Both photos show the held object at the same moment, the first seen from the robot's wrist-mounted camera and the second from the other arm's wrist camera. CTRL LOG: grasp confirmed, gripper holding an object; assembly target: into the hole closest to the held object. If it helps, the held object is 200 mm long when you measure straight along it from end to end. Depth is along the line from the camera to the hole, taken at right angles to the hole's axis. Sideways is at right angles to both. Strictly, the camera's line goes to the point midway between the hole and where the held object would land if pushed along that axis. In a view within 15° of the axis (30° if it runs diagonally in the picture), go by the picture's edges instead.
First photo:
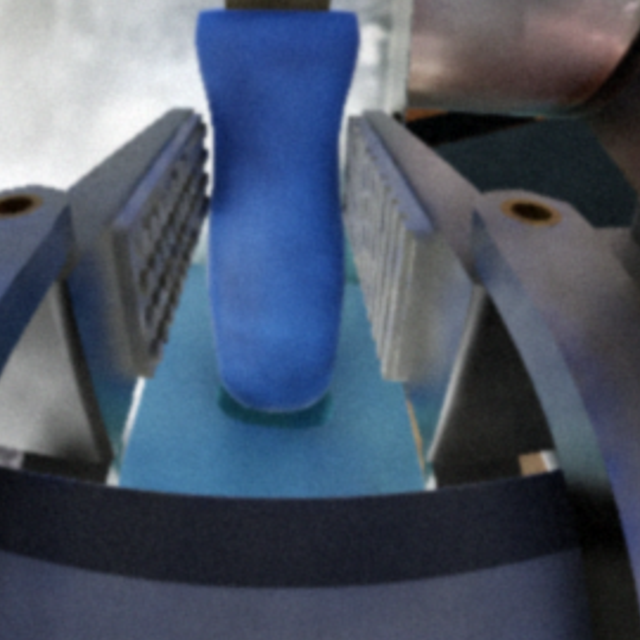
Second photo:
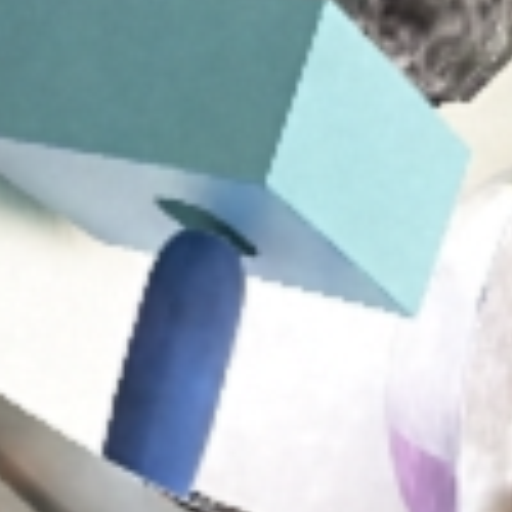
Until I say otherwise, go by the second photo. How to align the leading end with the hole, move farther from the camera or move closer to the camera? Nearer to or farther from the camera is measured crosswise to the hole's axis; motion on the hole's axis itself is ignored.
Farther
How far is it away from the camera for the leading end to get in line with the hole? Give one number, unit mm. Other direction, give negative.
+1
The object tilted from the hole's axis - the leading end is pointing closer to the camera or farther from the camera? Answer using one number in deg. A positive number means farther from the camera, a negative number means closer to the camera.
-6.1
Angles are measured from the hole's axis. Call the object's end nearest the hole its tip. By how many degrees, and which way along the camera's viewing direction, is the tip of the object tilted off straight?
6.1° toward the camera
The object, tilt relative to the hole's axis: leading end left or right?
Left
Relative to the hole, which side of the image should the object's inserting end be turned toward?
Right
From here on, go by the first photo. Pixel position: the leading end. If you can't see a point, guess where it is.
(276, 401)
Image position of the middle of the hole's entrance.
(275, 399)
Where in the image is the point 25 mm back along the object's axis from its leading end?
(276, 340)
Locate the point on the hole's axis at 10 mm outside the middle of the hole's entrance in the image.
(280, 377)
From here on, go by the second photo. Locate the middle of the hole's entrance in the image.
(207, 227)
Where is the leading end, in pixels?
(211, 234)
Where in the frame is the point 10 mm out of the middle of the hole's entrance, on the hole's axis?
(194, 264)
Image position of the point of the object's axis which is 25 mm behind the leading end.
(186, 331)
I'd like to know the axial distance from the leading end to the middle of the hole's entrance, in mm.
2
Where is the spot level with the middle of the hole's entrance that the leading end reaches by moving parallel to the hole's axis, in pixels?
(213, 228)
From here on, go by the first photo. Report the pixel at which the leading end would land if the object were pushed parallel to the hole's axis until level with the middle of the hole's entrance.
(276, 404)
